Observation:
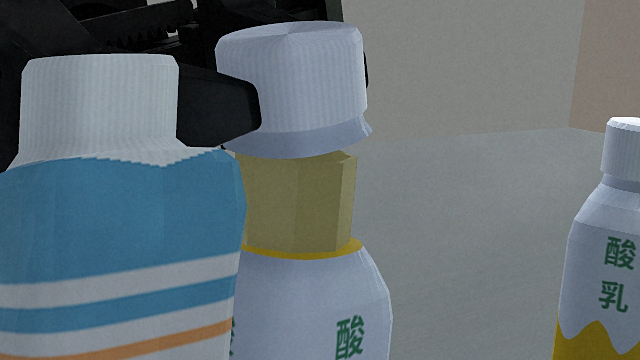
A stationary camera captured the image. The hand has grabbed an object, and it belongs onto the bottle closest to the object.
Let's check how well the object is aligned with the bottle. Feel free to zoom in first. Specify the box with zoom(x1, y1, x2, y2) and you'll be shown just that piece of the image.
zoom(180, 0, 420, 240)
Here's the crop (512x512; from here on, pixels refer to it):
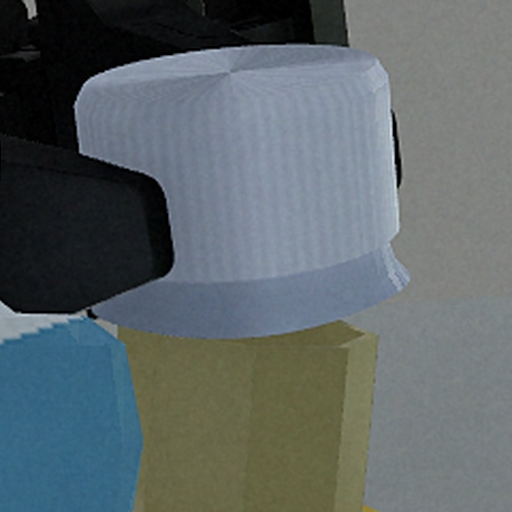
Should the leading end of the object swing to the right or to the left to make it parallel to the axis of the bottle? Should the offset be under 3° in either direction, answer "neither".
left
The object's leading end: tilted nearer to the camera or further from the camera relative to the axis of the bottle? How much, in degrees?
8° further
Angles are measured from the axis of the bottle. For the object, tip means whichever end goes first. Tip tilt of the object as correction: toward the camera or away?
As correction, the tip should be tilted 8° toward the camera.
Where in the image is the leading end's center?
(250, 290)
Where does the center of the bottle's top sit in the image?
(249, 325)
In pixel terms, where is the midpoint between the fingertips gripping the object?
(294, 191)
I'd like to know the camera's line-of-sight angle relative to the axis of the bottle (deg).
81
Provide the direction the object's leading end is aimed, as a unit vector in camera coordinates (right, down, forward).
[0.09, 0.94, 0.32]
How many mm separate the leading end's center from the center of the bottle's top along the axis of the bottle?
4 mm
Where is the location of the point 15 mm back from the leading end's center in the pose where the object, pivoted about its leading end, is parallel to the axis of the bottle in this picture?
(261, 165)
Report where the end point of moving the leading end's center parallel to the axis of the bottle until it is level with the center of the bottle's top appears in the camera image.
(248, 325)
